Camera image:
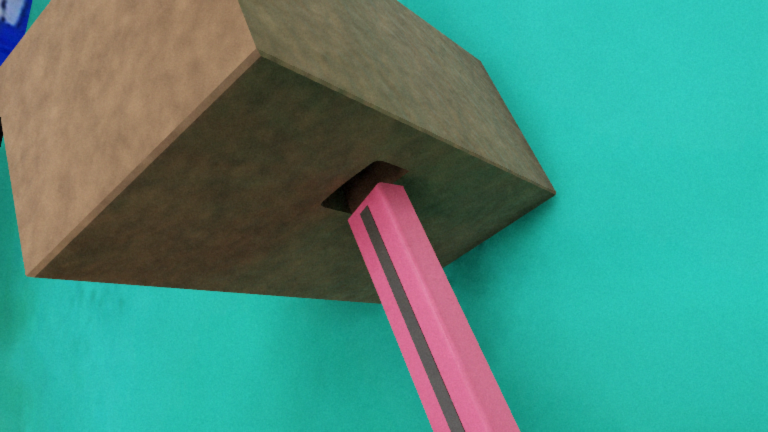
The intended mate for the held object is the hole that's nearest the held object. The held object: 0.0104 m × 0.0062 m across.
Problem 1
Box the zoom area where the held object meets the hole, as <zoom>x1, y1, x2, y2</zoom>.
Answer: <zoom>240, 100, 510, 370</zoom>
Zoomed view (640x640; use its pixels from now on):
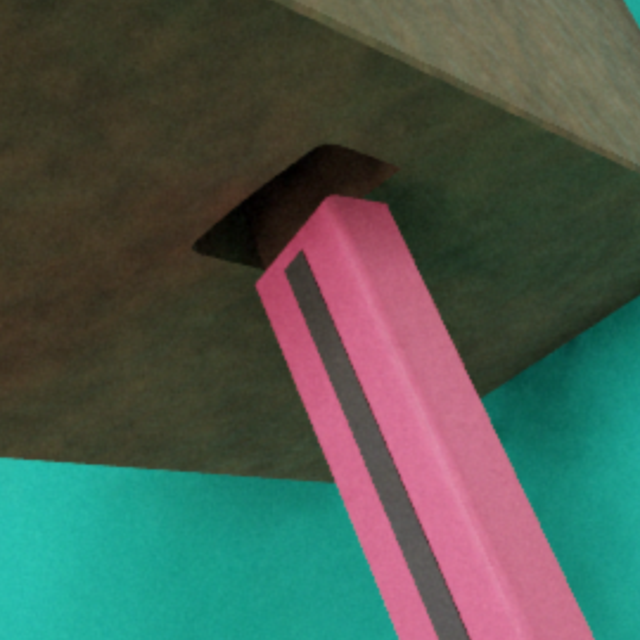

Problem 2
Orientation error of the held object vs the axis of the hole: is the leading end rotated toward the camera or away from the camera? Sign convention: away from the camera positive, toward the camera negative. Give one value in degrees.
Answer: +8

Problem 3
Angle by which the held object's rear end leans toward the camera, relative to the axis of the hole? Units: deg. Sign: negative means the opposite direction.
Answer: +8

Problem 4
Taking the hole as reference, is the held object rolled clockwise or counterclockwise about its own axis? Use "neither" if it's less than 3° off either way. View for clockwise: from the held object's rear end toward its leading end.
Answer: Counterclockwise

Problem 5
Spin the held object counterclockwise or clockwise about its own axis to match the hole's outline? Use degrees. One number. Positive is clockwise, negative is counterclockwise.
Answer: +14

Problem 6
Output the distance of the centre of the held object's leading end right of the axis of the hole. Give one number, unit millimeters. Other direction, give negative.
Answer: +1

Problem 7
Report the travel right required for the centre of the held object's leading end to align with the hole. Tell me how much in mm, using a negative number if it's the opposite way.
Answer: -1

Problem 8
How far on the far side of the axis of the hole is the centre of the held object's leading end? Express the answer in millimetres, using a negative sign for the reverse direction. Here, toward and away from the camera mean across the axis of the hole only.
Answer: +2

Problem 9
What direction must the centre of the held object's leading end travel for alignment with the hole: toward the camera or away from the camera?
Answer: Toward
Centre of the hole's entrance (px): (292, 208)
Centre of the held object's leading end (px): (317, 244)
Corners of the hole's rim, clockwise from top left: (181, 249), (322, 138), (402, 168), (266, 270)
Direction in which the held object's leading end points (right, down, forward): [-0.34, -0.77, 0.54]
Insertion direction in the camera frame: [-0.36, -0.83, 0.42]
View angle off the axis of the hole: 62°
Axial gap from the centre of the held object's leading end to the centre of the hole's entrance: 3 mm
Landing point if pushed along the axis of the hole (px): (304, 214)
